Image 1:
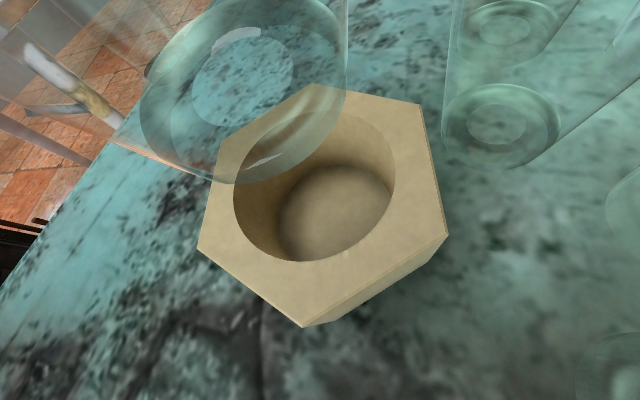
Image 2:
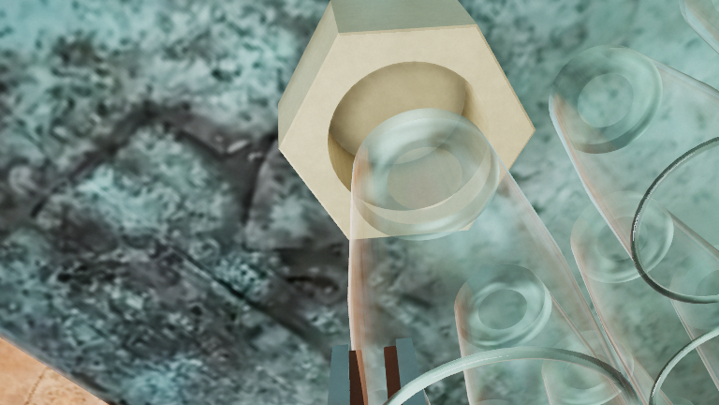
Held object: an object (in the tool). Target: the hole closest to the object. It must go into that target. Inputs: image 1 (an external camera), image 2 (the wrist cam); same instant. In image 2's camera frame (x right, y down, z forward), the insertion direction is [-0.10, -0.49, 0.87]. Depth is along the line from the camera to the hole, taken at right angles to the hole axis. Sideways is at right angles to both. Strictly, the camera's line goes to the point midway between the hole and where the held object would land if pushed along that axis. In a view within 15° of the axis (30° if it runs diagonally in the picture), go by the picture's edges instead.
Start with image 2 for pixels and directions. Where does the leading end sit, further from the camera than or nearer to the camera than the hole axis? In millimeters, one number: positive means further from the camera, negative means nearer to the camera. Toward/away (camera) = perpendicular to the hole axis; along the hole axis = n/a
-4.8
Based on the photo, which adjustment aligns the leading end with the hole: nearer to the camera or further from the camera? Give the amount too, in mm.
further, 4.8 mm
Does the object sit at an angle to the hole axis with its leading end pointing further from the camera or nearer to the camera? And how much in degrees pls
nearer, 7 deg
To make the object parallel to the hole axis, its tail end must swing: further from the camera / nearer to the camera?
nearer
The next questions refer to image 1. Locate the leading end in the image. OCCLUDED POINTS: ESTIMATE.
[252, 97]
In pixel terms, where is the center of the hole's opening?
[307, 176]
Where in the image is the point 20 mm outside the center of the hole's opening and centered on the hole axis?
[285, 141]
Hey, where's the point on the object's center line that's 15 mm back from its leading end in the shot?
[213, 38]
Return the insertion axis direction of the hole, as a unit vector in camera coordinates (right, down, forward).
[0.27, 0.40, 0.88]
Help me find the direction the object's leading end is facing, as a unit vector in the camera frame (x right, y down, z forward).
[0.20, 0.30, 0.93]
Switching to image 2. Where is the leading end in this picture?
[421, 169]
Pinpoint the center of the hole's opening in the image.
[408, 139]
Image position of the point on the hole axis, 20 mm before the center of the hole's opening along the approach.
[417, 164]
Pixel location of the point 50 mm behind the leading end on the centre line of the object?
[452, 272]
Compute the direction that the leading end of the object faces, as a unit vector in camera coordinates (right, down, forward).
[-0.10, -0.59, 0.80]
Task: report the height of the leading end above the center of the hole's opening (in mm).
33.0 mm
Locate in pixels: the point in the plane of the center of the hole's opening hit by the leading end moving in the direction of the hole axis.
[406, 127]
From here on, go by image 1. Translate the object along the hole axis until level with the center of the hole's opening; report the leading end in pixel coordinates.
[299, 168]
